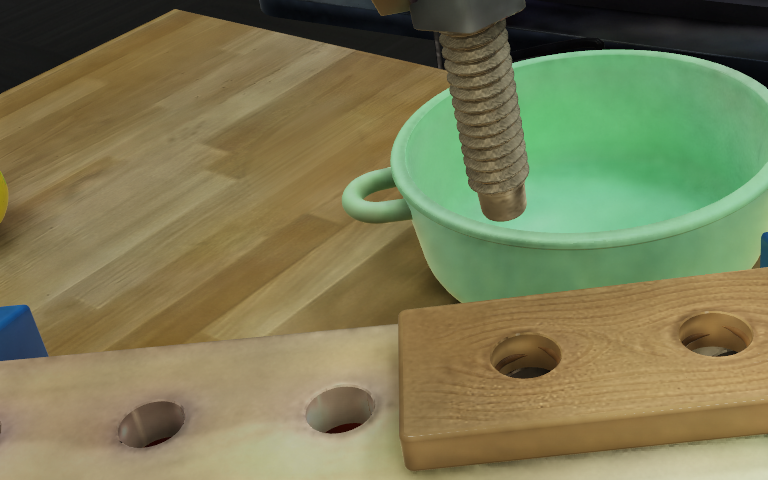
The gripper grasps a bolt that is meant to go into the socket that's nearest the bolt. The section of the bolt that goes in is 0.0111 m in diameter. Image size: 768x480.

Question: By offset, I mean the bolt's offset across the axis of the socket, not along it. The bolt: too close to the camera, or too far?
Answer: Too far

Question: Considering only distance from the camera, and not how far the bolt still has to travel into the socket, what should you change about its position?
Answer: Move it closer to the camera

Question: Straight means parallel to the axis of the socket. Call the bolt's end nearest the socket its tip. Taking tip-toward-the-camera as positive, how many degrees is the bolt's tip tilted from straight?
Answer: -4.4 degrees

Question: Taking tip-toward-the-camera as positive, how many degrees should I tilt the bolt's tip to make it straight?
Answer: 4.4 degrees

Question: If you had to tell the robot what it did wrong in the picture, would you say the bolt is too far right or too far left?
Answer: I'd say it's too far left.

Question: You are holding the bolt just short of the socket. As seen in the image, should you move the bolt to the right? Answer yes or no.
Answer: Yes

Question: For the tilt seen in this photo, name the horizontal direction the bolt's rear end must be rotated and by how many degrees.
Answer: Right, 3.5°

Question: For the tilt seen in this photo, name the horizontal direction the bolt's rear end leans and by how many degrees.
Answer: Left, 3.5°
